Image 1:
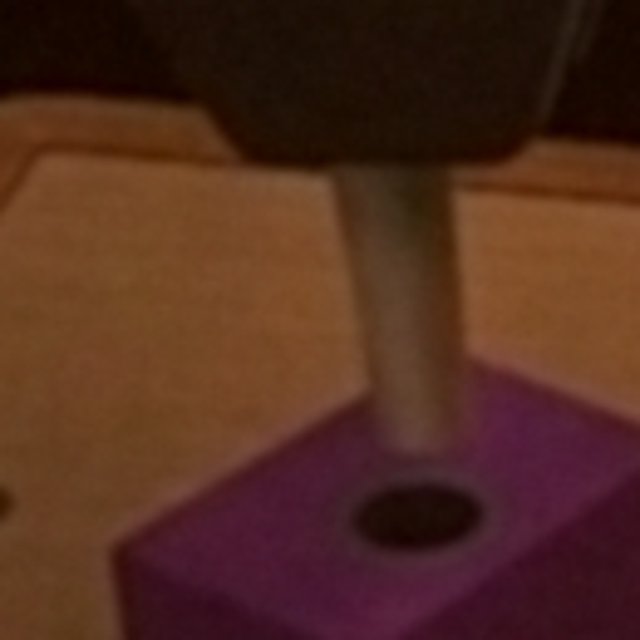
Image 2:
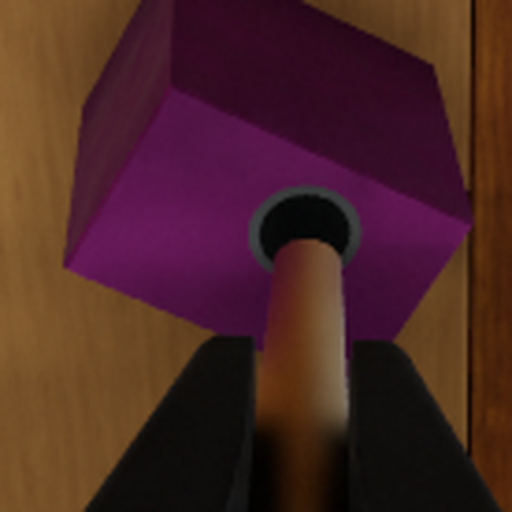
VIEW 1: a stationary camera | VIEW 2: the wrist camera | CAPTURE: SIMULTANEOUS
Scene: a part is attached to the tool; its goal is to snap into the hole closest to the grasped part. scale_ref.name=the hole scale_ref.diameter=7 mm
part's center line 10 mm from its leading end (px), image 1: [402, 254]
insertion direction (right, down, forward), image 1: [-0.05, 0.84, 0.54]
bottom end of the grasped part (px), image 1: [426, 430]
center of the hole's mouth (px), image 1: [418, 516]
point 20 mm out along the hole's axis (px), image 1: [391, 181]
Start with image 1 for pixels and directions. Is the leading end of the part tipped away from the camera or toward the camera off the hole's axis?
toward
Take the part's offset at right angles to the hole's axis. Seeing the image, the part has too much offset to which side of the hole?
The right
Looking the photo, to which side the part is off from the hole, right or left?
Right
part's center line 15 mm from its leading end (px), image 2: [302, 409]
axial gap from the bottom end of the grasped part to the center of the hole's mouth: 5.5 mm
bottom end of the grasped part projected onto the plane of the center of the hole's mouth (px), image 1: [432, 516]
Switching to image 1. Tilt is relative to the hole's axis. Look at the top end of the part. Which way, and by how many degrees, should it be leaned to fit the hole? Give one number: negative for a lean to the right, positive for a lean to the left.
-3.0°
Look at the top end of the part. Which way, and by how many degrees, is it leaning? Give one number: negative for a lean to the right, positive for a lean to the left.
+3.0°
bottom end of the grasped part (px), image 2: [307, 266]
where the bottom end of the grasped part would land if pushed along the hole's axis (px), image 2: [303, 225]
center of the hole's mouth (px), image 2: [304, 234]
